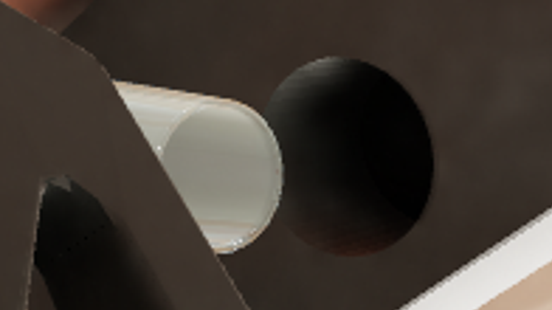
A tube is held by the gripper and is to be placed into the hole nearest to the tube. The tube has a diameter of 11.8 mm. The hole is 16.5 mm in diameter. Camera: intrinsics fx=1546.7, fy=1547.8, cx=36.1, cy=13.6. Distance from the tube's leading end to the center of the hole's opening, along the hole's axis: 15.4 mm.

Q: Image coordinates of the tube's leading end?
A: [216, 175]

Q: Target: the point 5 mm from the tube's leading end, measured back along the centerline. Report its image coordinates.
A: [179, 171]

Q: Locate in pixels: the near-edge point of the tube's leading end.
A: [283, 163]

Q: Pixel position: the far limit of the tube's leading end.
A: [154, 187]

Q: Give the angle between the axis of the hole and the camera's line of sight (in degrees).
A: 30°

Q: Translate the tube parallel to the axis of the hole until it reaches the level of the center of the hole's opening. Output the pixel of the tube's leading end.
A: [320, 156]

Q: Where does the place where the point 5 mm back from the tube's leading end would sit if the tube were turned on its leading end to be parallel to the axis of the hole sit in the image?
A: [178, 182]

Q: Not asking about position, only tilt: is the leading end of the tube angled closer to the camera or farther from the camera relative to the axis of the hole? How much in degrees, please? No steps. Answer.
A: Farther, 2°

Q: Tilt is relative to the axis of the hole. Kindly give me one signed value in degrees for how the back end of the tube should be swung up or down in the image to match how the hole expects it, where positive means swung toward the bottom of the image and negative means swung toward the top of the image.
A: +9°

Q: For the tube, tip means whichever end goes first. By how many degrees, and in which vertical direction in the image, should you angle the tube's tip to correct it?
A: 9° up

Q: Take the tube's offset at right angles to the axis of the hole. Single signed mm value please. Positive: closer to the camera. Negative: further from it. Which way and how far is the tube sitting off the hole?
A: -2

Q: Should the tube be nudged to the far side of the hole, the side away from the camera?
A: No
